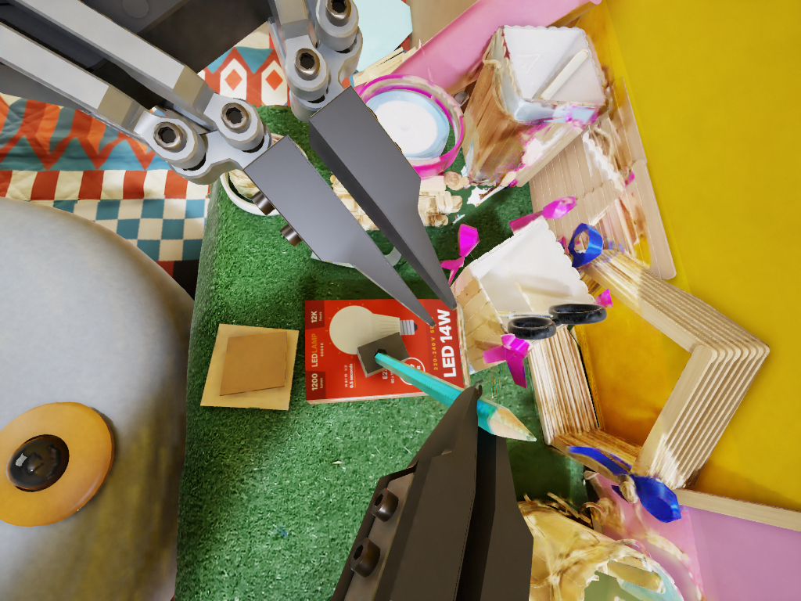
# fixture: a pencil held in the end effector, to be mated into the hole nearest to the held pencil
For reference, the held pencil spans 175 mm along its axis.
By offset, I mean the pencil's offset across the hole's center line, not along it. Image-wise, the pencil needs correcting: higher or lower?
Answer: Higher
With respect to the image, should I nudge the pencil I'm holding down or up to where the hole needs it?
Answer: up
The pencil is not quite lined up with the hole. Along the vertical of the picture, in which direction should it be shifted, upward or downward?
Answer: Upward
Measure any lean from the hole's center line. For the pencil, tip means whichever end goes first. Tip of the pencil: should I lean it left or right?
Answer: Right.
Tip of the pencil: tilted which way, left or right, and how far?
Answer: 7° to the left
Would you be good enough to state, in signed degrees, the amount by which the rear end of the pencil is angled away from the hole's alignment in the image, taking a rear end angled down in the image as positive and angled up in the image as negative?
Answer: +13°
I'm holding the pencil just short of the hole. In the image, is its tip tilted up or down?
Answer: Up
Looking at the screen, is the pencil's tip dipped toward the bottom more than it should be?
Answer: No
